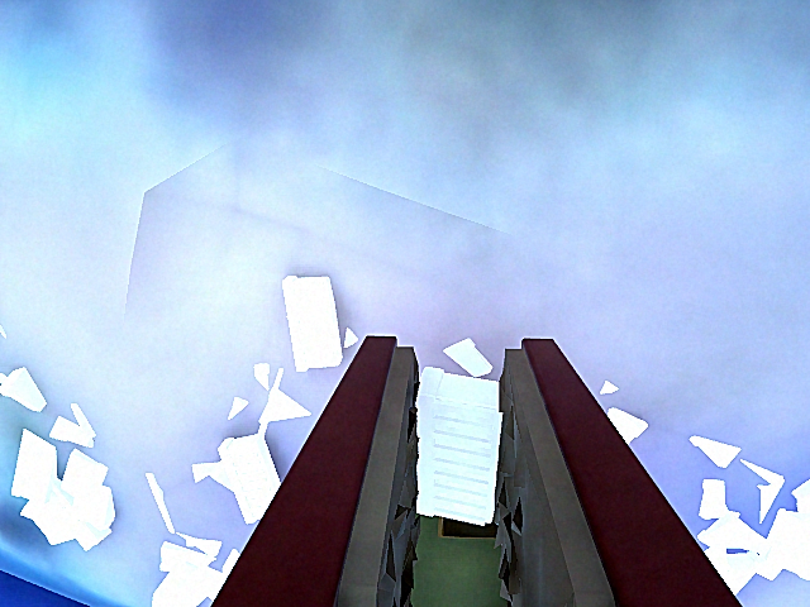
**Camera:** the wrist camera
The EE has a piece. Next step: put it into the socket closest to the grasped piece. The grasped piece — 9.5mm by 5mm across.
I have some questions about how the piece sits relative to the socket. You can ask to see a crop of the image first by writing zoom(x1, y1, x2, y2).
zoom(280, 227, 660, 607)
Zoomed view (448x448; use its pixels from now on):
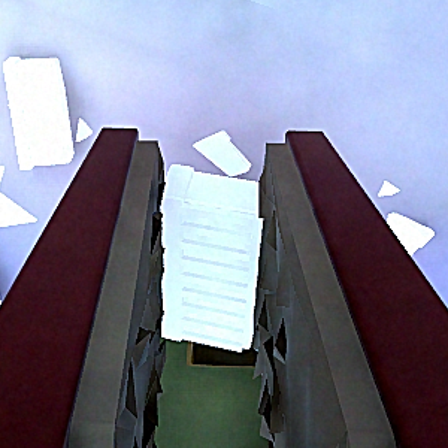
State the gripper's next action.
Tilt the piece's back end 2.2° left and 18.7° to the far side, pivoting on its leading end. Twist it 11.2° counterclockwise, as seen from its back end. Shift the piece 2.9 mm right and 8.5 mm to the far side. Then guide it straight in.
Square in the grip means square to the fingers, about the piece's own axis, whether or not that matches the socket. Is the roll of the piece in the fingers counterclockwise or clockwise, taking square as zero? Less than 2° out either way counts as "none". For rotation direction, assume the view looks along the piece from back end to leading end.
clockwise
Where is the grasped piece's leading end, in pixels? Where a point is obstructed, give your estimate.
(208,329)
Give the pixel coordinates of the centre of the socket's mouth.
(234,350)
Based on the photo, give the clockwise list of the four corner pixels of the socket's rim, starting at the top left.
(192,334), (275,336), (279,367), (190,364)
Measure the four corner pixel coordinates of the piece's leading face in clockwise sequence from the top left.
(171,301), (256,319), (248,358), (160,338)
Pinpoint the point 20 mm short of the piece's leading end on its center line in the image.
(214,191)
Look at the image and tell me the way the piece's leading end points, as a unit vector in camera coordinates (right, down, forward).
[0.02, 0.82, 0.57]
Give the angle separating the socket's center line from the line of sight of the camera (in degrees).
54.4°
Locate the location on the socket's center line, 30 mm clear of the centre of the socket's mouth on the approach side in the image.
(233,115)
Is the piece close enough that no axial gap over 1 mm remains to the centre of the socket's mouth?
no
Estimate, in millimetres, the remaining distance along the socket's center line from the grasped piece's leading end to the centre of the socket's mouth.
8.6 mm
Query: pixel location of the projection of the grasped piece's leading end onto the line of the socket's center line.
(234,287)
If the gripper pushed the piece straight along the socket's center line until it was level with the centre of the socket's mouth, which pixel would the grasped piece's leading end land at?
(209,396)
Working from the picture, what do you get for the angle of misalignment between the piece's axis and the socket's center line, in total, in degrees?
18.8°
